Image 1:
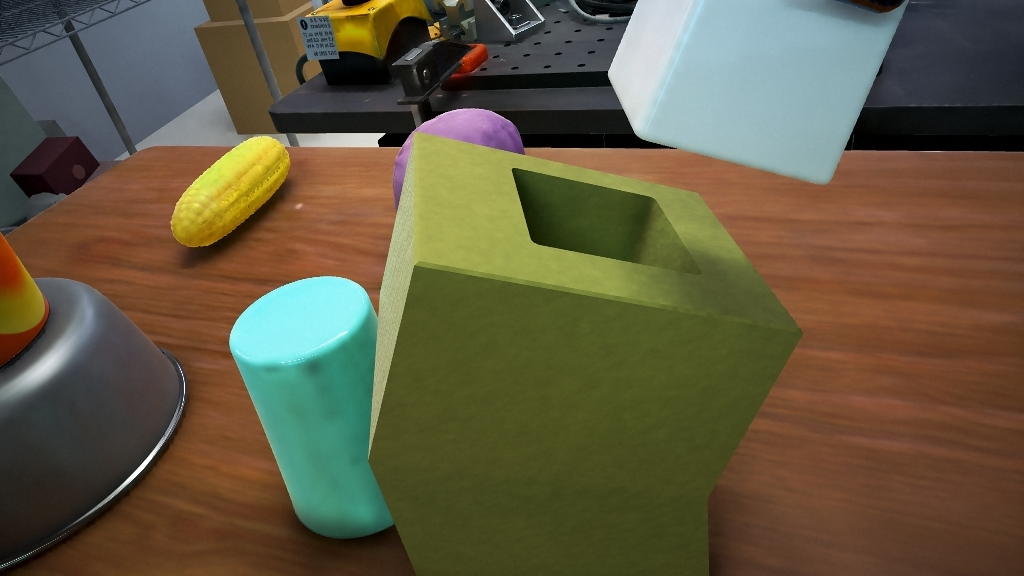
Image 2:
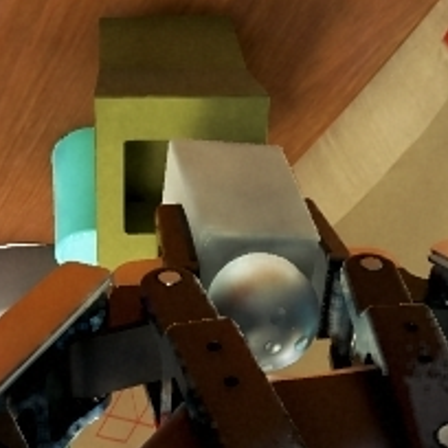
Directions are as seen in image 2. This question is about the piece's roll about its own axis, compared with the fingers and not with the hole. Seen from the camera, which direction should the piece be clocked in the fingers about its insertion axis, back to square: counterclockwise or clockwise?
counterclockwise
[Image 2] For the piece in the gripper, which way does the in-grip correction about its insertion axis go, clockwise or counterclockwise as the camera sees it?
counterclockwise
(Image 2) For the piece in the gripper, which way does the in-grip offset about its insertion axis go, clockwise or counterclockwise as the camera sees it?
clockwise
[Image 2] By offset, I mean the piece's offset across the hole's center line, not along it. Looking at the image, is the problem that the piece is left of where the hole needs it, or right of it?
It's right of it.
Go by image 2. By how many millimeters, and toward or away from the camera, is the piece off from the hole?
5.6 mm toward the camera.
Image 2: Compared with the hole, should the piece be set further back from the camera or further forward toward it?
Further back
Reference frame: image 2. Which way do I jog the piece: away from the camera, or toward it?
away
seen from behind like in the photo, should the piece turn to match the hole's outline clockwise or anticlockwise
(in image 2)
anticlockwise
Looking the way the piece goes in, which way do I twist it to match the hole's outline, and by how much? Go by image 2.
Counterclockwise, 4.9°
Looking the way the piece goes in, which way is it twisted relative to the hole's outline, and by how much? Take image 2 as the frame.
Clockwise, 4.9°
